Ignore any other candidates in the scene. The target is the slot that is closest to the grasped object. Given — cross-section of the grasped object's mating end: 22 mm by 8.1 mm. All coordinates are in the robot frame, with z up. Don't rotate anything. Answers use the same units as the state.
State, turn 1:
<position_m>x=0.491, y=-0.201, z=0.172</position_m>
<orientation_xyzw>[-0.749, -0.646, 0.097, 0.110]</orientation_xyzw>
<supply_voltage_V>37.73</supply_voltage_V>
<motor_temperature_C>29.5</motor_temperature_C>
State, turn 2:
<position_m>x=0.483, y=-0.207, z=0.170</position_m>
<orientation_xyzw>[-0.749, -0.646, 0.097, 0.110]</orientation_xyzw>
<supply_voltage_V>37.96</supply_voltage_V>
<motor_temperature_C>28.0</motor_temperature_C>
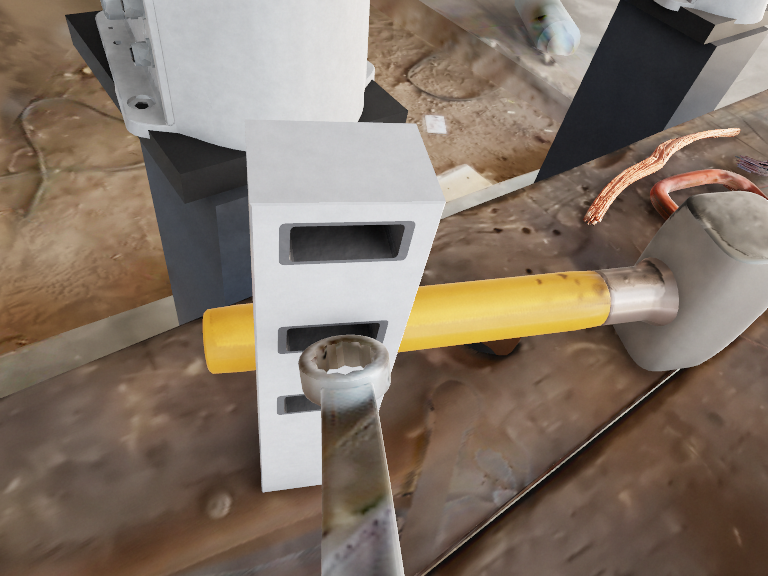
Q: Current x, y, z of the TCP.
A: x=0.483, y=-0.207, z=0.170
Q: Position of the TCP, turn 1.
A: x=0.491, y=-0.201, z=0.172
